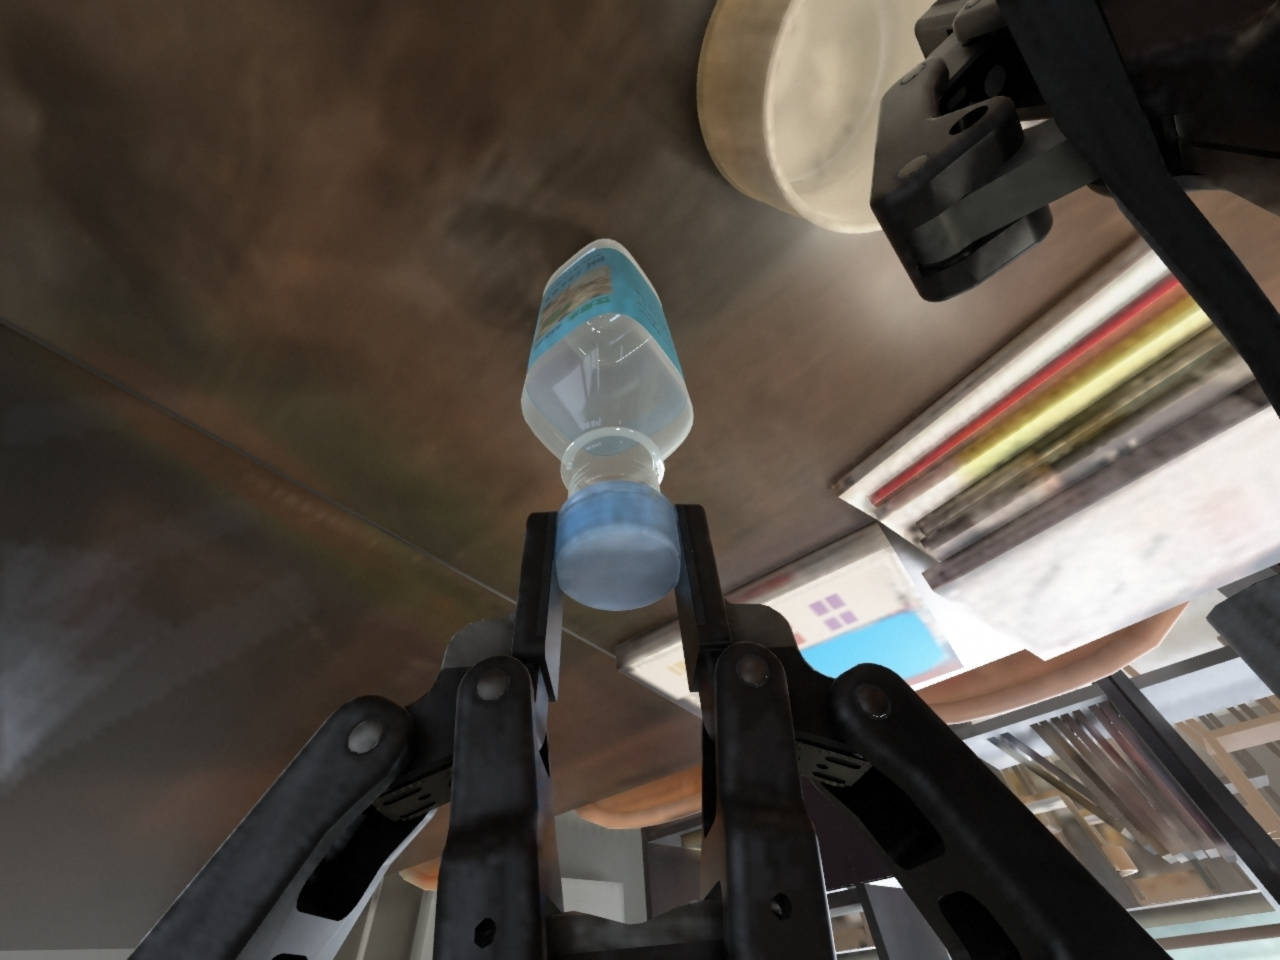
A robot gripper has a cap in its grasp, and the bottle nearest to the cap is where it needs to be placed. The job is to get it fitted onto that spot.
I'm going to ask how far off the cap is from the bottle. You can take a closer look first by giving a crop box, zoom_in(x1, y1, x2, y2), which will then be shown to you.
zoom_in(500, 390, 740, 630)
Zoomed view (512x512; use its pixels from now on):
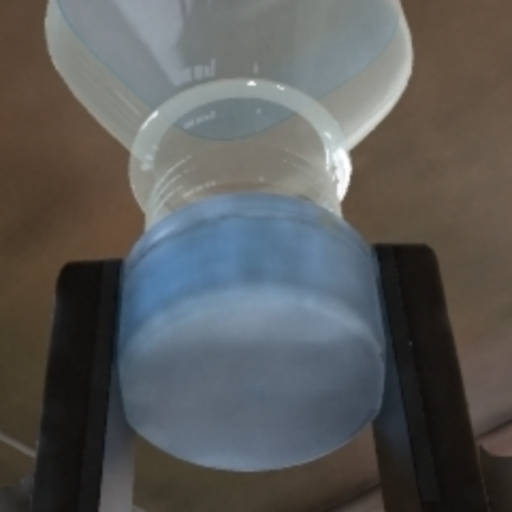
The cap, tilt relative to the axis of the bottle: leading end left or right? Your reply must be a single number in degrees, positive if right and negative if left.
1
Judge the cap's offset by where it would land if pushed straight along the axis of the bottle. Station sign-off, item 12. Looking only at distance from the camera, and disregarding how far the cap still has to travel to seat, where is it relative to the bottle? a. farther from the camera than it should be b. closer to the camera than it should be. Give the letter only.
b
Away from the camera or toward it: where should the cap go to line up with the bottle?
Away from it
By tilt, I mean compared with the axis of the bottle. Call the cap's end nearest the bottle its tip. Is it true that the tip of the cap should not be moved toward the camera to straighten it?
No
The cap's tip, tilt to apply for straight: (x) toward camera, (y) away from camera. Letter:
x
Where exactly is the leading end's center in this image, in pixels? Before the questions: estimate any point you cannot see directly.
[250, 289]
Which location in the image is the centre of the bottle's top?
[245, 250]
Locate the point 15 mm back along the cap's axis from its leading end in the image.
[253, 387]
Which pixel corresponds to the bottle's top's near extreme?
[240, 174]
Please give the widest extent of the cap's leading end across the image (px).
259 px
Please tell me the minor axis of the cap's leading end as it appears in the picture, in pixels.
184 px
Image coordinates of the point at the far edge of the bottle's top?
[249, 317]
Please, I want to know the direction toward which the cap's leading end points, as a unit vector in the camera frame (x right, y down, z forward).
[-0.06, -0.63, 0.78]
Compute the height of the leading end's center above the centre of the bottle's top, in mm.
13 mm
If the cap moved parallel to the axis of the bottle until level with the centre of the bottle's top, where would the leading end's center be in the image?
[246, 217]
